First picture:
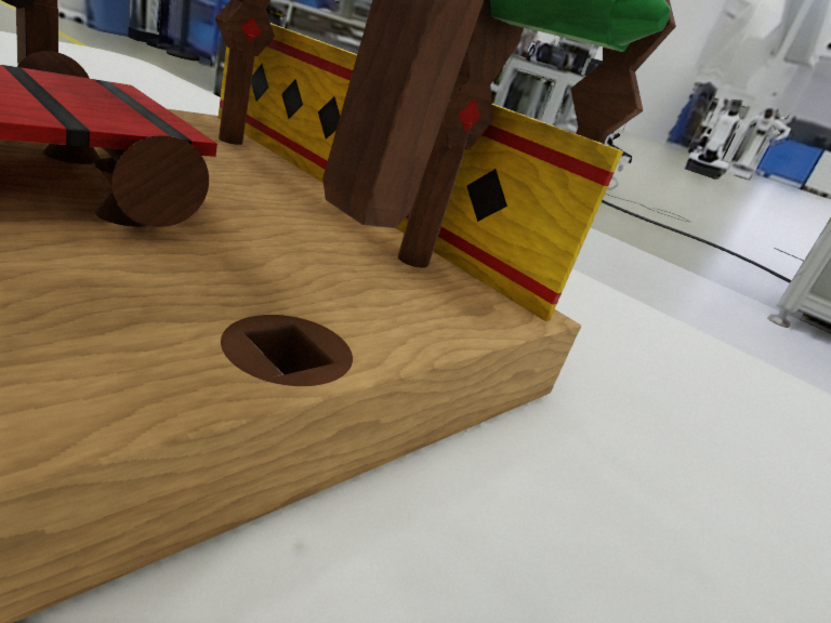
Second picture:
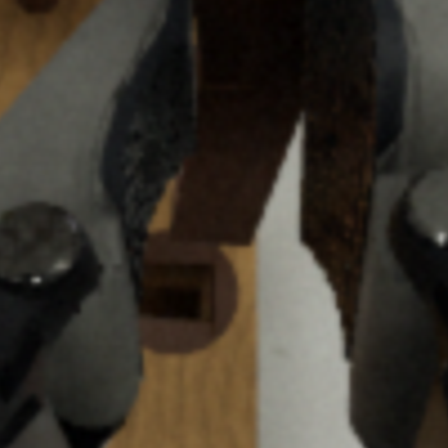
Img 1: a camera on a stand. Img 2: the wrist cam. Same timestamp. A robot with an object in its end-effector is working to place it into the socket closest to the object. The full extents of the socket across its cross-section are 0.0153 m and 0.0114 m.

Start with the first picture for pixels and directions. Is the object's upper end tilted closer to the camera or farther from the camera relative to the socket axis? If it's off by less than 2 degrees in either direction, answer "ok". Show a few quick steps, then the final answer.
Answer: If it were straight, the object would be seen about 73° from end-on
It's seen about 76° from end-on
Its upper end leans 76 - 73 = 3° farther from the camera, so its bottom points closer to the camera
Answer: Farther

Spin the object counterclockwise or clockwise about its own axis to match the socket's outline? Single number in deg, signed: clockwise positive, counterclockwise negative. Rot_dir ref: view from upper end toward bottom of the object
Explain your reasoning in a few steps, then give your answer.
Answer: Across its bottom, its midline runs from (340, 212) to (378, 216)
Matched to the socket, that would run from (341, 212) to (378, 216)
So it's rolled about 1° clockwise
Answer: -1

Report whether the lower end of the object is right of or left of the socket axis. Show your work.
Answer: Bottom at (360, 214), socket at (289, 347)
Gap along the axis ≈ 32.3 mm
Pushed straight in, it lands at (326, 353)
Its miss has a component of 37.6 px right
Scale that way ≈ 4.68 px/mm
Offset = 37.6 / 4.68 = 8.0 mm
Answer: Right

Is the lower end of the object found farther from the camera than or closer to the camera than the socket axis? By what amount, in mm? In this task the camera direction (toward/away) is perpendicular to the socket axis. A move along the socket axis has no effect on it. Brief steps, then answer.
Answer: The first picture: bottom at (360, 214), socket at (289, 347)
The second picture: bottom at (209, 223), socket at (174, 291)
Let g be the gap along the axis, d the offset away from the first picture's camera, and s the offset to the right in the first picture
s ≈ 8.0 mm
In the first picture it looks 27.7 mm out along the axis: 0.85 g + 0.52 d - 0.02 s = 27.7
In the second picture it looks 2.8 mm across the axis (right is positive): -0.91 d + 0.42 s = 2.8
Solving: g = 32.4 mm, d = 0.6 mm
Answer: 0.6 mm farther
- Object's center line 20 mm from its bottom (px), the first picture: (392, 111)
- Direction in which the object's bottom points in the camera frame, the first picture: [-0.33, 0.87, 0.36]
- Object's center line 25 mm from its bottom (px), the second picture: (223, 172)
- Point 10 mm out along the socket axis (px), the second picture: (177, 281)
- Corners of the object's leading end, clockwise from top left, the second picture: (174, 197), (245, 202), (245, 249), (172, 245)
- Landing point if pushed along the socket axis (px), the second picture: (196, 262)
